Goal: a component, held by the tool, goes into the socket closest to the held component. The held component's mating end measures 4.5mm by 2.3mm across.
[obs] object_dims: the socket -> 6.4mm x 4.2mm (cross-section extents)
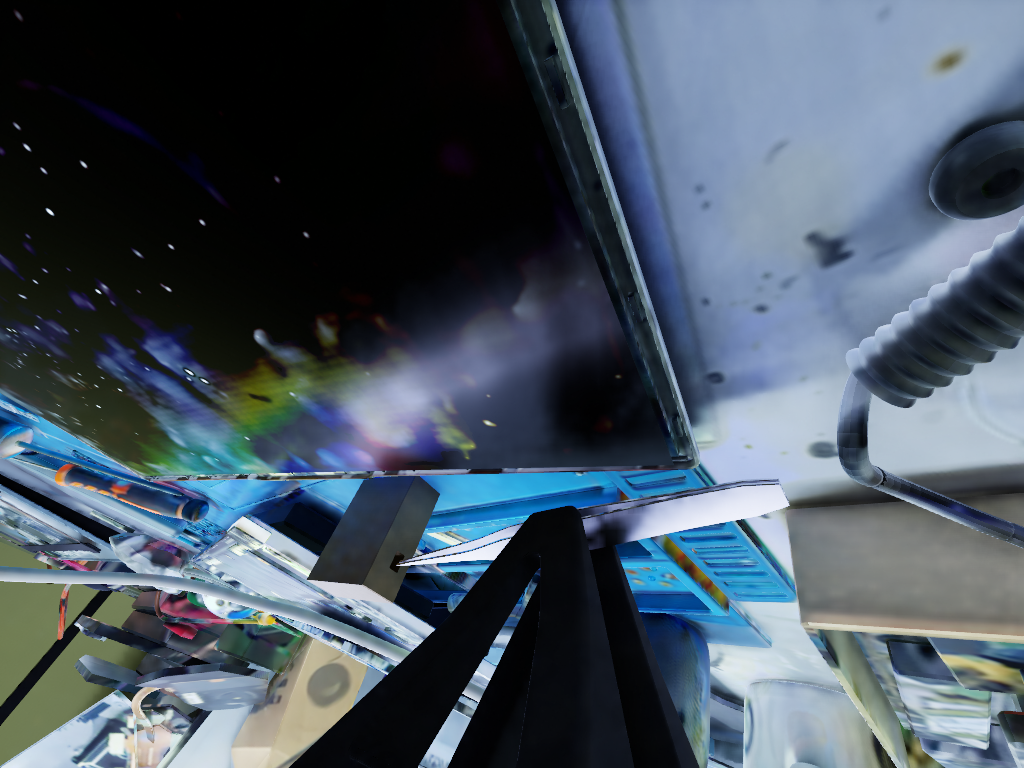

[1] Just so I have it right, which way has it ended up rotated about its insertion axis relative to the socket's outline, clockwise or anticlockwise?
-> Clockwise

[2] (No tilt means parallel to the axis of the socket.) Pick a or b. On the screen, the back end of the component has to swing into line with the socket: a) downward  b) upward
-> a

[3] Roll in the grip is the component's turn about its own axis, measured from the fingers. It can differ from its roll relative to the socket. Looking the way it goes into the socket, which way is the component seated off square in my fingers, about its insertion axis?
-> Clockwise

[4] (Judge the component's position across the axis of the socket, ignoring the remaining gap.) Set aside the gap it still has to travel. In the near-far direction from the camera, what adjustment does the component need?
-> Move it farther from the camera.
